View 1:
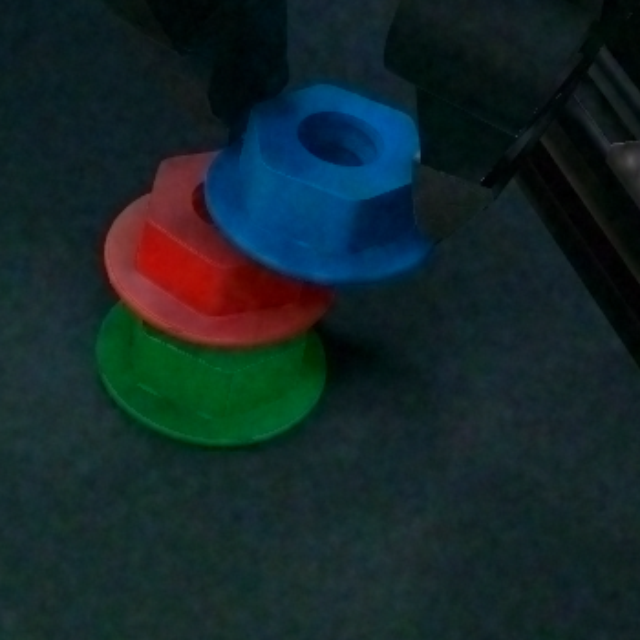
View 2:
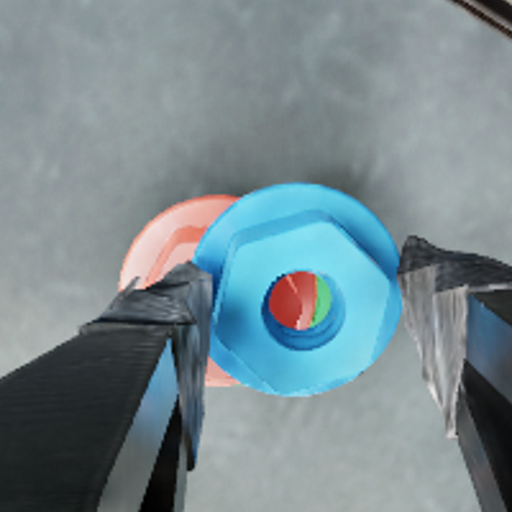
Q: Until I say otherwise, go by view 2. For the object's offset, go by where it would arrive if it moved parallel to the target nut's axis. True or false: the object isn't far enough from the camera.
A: True

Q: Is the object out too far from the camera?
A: No

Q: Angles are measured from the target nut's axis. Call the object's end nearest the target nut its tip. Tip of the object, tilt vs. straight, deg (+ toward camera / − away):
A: -3.7°

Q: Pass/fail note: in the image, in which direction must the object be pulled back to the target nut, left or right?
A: Left

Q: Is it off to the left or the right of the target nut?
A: right
